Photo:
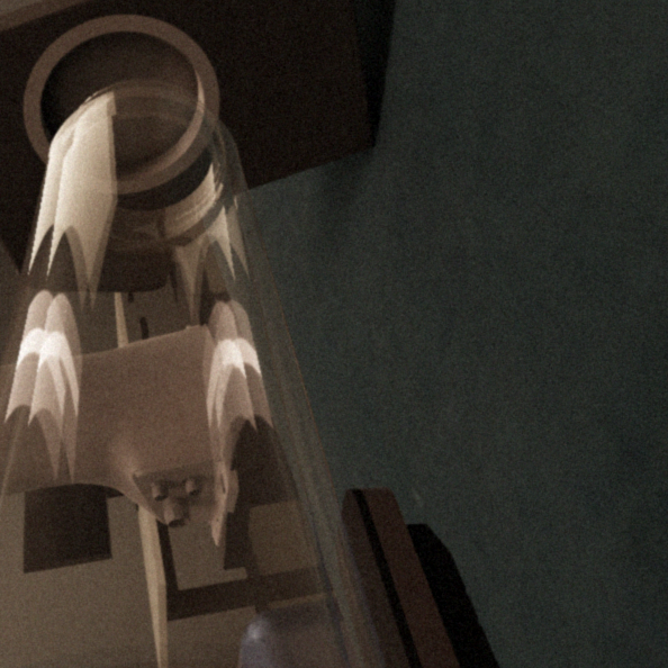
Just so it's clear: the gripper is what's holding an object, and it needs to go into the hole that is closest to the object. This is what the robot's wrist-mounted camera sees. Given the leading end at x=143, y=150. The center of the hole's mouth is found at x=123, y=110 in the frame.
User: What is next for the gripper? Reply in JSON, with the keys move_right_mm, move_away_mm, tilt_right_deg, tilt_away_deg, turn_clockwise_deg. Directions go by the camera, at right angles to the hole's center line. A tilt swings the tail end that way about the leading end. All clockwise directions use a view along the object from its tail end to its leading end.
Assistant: {"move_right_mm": -3.2, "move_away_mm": -15.3, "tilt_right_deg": 6, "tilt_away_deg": 3, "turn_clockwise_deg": 0}
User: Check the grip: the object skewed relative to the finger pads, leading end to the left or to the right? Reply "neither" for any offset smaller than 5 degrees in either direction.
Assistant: neither
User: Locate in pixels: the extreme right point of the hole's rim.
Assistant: x=203, y=90
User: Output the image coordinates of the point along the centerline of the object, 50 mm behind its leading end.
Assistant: x=145, y=226
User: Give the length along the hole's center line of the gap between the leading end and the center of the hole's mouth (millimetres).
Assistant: 5.3 mm
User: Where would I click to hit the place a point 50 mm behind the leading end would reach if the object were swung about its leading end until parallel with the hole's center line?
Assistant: x=164, y=227
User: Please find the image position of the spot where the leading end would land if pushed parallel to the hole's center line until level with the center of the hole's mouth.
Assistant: x=141, y=143
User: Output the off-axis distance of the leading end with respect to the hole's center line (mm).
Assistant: 15.6 mm
